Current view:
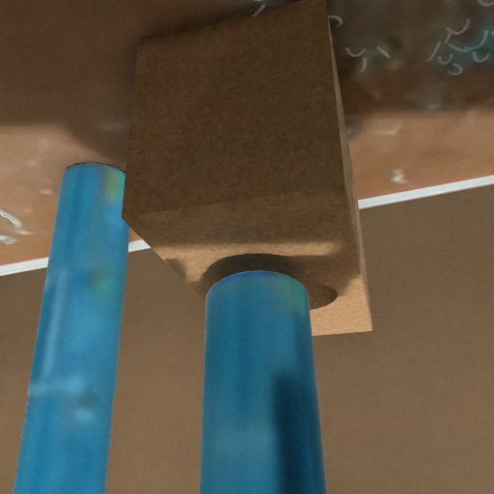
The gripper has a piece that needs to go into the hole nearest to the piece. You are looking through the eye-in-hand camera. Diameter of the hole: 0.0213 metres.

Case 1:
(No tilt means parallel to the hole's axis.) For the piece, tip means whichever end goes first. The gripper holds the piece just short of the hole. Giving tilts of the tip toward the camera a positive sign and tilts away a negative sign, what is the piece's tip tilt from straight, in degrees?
-11°
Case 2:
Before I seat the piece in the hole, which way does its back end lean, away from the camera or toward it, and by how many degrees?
Toward the camera, by 11 degrees.
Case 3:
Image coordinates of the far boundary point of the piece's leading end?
(259, 321)
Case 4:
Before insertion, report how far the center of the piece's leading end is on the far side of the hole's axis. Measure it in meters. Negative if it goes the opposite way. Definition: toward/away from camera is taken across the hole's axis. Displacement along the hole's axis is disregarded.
-0.018
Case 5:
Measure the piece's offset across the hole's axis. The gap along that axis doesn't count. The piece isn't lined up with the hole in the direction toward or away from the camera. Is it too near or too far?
Too near
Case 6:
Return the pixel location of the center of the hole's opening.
(292, 297)
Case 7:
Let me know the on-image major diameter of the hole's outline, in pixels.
89 px
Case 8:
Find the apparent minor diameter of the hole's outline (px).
30 px
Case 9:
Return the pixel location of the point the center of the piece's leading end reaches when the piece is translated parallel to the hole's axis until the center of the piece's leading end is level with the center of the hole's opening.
(256, 269)
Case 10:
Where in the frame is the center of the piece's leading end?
(257, 297)
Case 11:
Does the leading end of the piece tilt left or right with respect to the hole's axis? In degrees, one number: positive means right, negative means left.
-1
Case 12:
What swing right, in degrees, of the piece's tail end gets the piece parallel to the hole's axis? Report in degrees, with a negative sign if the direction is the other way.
-1
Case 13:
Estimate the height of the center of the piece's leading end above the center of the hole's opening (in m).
0.006 m
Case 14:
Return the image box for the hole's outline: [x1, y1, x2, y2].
[248, 281, 337, 311]
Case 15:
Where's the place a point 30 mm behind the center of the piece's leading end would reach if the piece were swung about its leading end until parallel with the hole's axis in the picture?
(260, 454)
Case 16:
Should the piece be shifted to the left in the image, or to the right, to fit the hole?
It should be shifted to the right.
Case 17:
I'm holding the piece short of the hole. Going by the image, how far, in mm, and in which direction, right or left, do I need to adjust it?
8 mm, right
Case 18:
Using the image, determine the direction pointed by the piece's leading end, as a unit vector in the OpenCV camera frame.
[-0.01, -0.81, 0.59]
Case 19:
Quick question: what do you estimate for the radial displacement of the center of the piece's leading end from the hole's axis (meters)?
0.020 m
